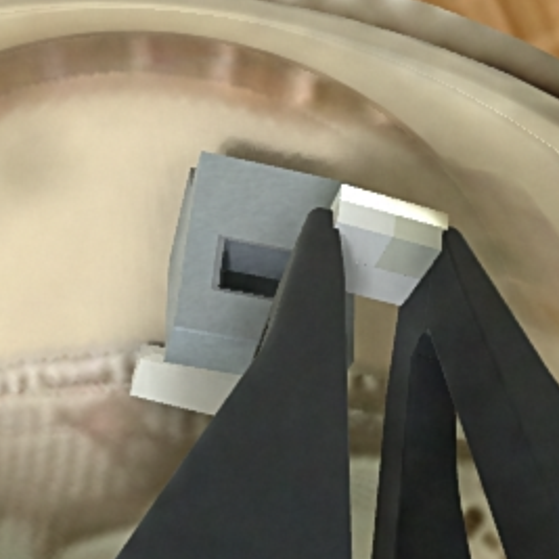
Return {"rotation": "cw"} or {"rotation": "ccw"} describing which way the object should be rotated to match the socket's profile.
{"rotation": "ccw"}
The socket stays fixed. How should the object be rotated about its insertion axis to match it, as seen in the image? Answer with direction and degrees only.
counterclockwise 4 degrees
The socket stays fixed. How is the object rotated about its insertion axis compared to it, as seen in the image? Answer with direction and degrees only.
clockwise 4 degrees
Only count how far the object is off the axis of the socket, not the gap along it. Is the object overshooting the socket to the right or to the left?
right
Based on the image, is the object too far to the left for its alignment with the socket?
No
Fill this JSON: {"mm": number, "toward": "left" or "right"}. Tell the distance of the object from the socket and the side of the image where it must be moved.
{"mm": 11.9, "toward": "left"}
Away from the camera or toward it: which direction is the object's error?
Toward the camera.
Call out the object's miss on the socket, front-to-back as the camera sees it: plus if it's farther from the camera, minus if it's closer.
-9.6 mm
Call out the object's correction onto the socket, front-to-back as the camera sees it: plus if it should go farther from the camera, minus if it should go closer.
+9.6 mm
